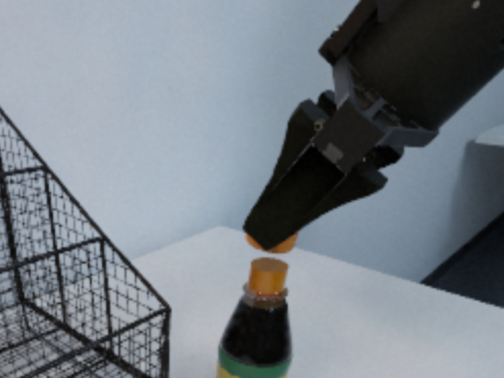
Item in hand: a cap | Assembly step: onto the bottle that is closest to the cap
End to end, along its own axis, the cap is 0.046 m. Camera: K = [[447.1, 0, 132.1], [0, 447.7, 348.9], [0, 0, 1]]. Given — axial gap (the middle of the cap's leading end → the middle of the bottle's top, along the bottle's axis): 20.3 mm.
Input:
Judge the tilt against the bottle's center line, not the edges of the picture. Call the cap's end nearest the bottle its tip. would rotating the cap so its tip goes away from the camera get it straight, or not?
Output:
no

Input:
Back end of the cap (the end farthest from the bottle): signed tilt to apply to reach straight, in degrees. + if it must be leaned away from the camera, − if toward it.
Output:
4°

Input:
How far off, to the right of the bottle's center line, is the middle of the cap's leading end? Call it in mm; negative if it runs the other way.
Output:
-2.8

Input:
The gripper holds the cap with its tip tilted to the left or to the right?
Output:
The tip is tilted to the left.

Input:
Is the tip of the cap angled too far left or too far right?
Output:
Too far left

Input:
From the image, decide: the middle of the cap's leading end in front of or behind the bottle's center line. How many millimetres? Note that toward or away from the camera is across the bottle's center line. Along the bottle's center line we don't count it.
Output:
Unclear from this view: somewhere between 15.0 mm in front and 1.0 mm in front. A closer look or another angle would help.

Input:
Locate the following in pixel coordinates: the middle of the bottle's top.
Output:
[269, 264]

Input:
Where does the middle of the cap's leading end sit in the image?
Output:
[269, 241]

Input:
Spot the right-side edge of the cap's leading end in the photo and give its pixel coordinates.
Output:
[293, 247]

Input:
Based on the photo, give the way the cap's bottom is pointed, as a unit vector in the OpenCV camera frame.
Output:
[-0.10, 0.75, 0.66]

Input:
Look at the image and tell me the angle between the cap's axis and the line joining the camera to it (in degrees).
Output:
65°

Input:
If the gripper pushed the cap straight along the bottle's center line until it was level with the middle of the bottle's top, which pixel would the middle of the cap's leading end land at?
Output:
[264, 270]
